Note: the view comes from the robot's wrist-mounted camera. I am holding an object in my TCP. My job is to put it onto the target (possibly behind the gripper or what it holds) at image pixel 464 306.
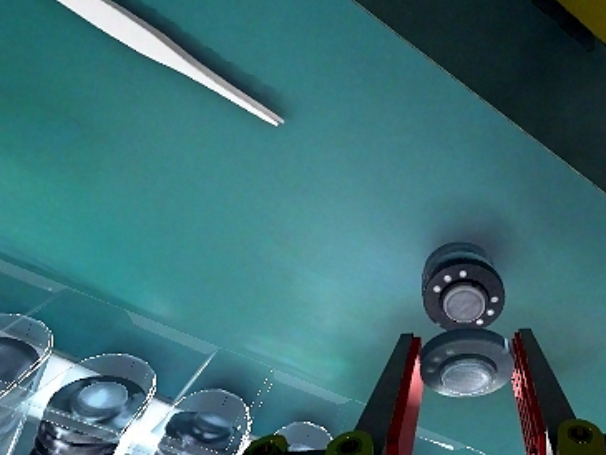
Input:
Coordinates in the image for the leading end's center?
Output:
(466, 357)
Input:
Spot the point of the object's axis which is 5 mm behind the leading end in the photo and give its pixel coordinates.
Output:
(467, 369)
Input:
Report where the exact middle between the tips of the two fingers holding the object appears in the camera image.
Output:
(467, 361)
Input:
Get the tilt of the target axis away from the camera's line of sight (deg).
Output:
35 deg
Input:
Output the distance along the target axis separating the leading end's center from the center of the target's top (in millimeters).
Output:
23 mm
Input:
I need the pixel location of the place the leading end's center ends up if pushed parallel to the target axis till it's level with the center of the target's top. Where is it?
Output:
(465, 319)
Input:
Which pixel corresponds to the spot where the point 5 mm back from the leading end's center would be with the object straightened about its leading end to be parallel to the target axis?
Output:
(467, 367)
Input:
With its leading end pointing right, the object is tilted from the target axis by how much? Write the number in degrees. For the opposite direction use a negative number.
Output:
0
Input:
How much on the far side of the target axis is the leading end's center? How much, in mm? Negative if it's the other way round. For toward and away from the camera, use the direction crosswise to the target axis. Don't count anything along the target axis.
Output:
7
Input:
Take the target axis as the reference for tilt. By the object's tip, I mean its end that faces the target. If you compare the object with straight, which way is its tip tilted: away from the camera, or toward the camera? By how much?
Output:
Toward the camera, 14 degrees
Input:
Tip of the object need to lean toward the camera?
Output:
No
